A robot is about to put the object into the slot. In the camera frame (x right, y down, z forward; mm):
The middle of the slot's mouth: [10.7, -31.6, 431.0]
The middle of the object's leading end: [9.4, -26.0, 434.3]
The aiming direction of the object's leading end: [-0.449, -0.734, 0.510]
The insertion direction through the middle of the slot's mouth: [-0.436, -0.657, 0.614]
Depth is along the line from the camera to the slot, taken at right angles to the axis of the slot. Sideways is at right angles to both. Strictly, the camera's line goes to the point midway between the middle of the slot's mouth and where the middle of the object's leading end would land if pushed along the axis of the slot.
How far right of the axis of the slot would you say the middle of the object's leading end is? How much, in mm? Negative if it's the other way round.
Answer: -4.6

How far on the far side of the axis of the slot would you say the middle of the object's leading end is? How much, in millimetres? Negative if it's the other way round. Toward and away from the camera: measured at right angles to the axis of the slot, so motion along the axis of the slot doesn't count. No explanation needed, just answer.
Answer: 4.7

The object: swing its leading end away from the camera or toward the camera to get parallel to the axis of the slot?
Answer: Away
